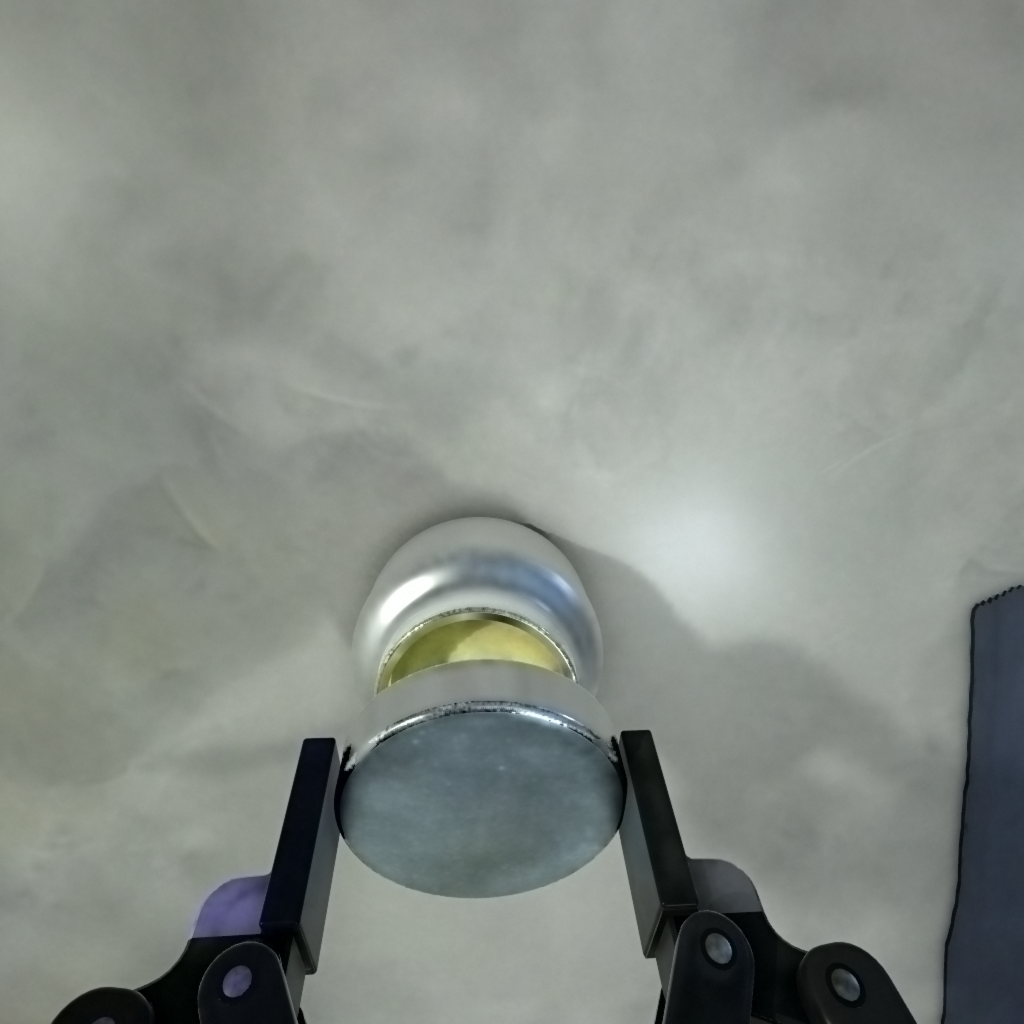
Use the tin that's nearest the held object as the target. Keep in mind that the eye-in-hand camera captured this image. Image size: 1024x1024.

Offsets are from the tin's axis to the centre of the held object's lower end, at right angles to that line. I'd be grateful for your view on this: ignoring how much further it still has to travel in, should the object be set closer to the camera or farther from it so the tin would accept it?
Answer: farther
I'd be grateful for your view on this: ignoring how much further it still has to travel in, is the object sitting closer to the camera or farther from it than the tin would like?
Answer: closer
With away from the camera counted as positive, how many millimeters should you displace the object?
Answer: 4.5 mm
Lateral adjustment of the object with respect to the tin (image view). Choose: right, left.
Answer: Left
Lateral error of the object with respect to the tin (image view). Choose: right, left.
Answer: Right
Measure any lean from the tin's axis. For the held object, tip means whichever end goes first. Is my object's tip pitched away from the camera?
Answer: No.
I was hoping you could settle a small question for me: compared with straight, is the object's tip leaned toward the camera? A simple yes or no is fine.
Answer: Yes
